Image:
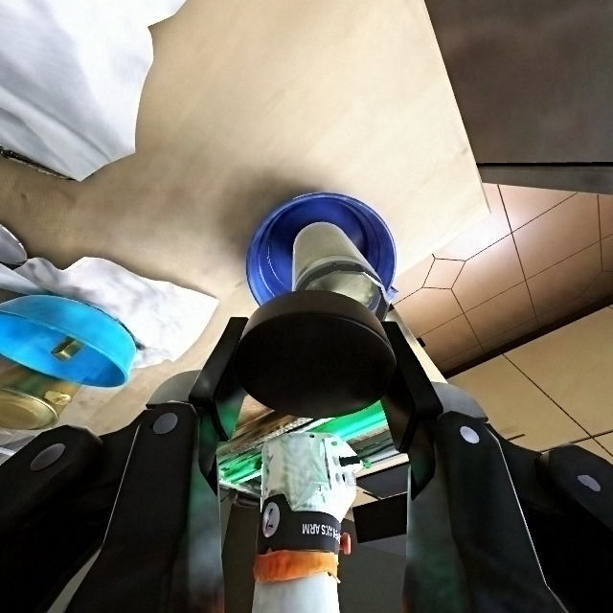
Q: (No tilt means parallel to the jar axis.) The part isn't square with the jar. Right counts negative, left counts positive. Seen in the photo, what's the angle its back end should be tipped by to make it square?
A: -2.9°
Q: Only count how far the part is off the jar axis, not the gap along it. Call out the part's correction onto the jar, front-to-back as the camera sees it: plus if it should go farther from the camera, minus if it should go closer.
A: +6 mm
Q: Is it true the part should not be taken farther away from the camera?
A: No
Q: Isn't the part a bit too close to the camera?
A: Yes
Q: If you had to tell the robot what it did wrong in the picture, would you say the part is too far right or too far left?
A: I'd say it's too far left.
